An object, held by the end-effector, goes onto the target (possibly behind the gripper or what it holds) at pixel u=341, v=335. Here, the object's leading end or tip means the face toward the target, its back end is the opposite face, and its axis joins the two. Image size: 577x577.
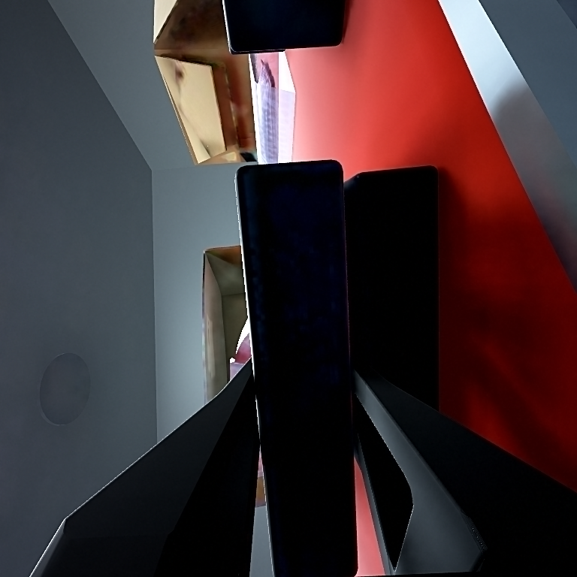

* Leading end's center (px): (334, 354)
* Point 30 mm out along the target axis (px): (287, 344)
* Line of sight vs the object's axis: 81.2 deg
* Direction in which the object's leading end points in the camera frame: [1.00, -0.07, 0.01]
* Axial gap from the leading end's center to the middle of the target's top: 9.9 mm
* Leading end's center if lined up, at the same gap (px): (323, 338)
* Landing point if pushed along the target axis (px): (354, 351)
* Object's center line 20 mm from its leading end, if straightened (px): (293, 362)
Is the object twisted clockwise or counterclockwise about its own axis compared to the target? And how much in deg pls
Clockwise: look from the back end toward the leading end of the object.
3.1 deg counterclockwise
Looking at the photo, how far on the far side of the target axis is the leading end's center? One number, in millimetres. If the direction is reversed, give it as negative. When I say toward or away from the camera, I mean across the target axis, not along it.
-18.4
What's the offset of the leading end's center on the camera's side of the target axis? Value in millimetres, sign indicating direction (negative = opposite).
18.4
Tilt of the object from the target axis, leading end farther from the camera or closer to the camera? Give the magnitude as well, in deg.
4.0 deg closer
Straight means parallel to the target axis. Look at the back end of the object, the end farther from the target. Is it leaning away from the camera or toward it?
Away
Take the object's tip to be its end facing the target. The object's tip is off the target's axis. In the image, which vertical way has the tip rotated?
Down
